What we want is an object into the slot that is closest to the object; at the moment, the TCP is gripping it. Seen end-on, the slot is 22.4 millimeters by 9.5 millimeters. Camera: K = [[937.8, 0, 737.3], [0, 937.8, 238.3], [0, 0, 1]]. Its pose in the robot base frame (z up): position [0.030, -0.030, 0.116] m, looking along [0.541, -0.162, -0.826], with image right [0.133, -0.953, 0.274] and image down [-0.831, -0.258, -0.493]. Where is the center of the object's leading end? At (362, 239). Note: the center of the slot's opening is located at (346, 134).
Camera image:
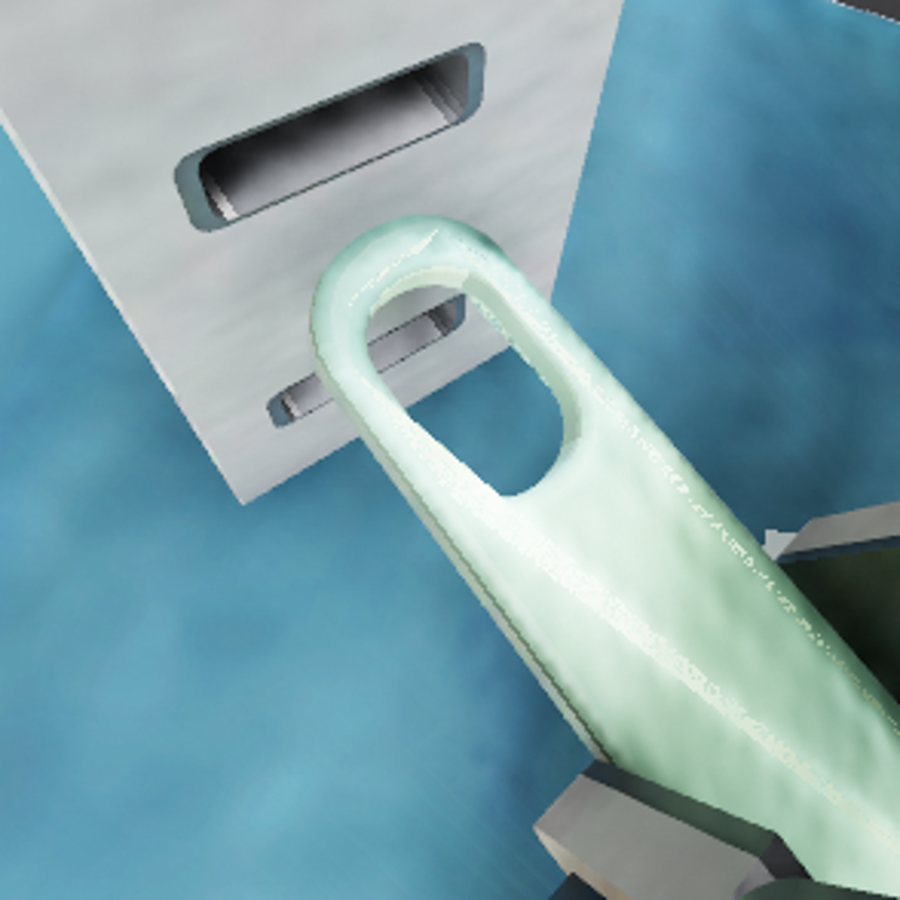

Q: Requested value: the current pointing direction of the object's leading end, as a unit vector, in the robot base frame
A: [0.58, 0.78, 0.23]
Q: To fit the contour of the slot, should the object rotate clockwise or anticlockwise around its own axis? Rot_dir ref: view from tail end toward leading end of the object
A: anticlockwise
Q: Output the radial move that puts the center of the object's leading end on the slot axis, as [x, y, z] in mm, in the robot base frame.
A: [0.9, -0.8, 10.7]
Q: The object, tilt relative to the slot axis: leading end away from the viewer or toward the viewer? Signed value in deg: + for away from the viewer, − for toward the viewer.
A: -14
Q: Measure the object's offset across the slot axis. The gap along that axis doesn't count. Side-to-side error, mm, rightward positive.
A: -3.9 mm
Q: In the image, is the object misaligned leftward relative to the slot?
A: Yes
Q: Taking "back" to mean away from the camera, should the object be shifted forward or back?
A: forward
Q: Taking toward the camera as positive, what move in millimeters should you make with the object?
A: 10.1 mm
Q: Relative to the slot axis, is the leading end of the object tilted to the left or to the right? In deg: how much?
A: 1° left
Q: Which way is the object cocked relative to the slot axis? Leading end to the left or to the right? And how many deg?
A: 1° left
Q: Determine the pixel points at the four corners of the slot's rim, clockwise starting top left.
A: (191, 158), (470, 47), (466, 116), (216, 226)
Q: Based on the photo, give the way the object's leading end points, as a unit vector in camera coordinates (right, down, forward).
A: [-0.60, -0.80, 0.00]
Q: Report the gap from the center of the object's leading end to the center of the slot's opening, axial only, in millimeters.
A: 3.5
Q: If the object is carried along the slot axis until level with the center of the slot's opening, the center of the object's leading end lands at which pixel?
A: (342, 210)
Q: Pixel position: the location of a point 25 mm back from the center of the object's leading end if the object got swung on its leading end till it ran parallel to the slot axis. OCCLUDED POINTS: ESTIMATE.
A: (523, 464)
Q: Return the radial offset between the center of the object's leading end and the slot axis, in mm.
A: 10.8
